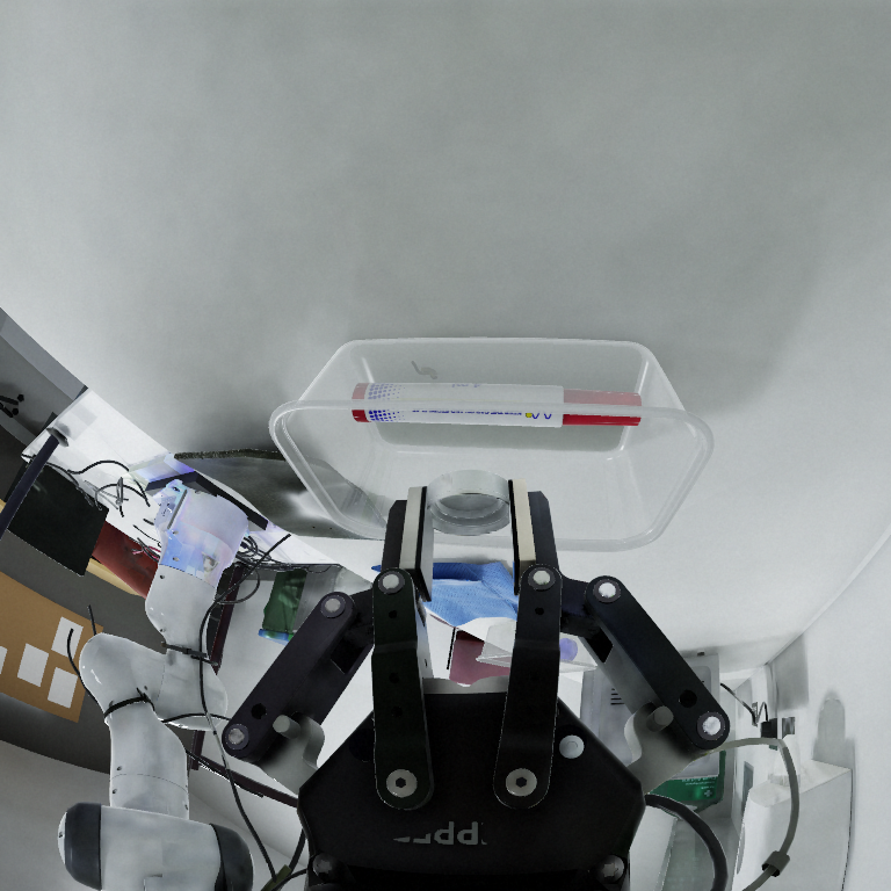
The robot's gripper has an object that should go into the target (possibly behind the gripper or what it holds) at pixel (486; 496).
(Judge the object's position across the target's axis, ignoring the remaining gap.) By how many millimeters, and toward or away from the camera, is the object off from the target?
22 mm toward the camera.

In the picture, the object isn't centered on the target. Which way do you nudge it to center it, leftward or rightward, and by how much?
Rightward, 7 mm

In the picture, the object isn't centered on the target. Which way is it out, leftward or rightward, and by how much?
Leftward, 7 mm

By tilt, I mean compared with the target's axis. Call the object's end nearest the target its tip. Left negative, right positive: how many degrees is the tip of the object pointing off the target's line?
-7.4°

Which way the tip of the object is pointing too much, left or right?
It points too much to the left.

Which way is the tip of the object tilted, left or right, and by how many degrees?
Left, 7.4 degrees

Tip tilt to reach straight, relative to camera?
2.1° toward the camera.

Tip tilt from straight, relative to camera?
2.1° away from the camera.

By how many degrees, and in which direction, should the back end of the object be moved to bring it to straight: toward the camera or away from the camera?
2.1°, away from the camera
